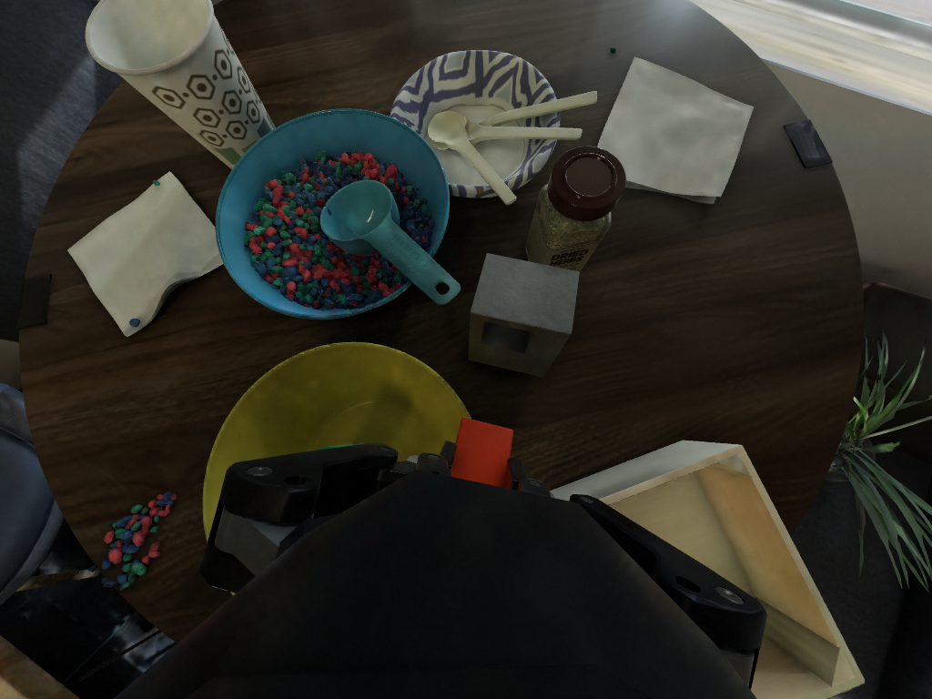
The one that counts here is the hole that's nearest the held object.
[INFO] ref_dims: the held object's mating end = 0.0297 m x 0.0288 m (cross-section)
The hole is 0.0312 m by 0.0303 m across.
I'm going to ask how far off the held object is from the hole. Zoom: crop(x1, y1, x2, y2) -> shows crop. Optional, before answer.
crop(370, 280, 650, 560)
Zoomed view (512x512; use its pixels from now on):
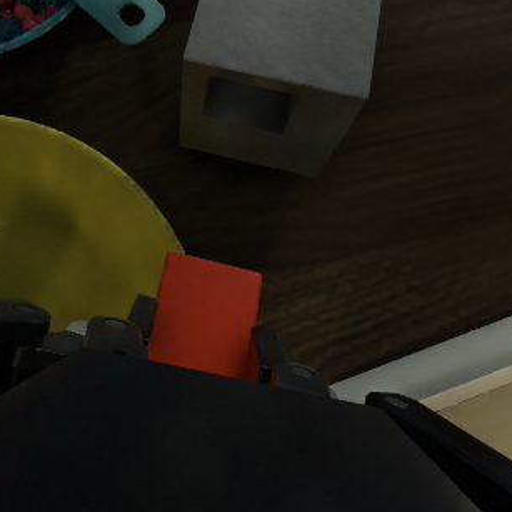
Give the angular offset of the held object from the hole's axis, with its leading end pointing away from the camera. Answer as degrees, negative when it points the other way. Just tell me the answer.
14
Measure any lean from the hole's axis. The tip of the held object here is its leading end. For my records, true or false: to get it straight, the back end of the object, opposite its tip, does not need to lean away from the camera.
False
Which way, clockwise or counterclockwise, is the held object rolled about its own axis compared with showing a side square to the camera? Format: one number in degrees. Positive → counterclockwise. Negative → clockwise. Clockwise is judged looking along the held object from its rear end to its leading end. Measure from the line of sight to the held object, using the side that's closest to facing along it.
-3
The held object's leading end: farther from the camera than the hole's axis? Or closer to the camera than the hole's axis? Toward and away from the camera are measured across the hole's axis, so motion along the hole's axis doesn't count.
Farther
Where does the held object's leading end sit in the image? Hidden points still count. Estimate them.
(208, 281)
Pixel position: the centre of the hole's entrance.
(247, 106)
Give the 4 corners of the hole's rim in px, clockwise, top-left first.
(207, 75), (299, 95), (283, 134), (202, 116)
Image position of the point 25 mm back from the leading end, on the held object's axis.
(193, 360)
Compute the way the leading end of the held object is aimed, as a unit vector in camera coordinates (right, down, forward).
[0.21, -0.75, 0.62]
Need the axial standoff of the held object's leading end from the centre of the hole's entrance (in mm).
60.6 mm
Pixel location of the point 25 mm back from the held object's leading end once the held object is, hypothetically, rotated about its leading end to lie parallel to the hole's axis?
(190, 364)
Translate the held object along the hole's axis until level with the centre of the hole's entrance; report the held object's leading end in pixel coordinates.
(246, 111)
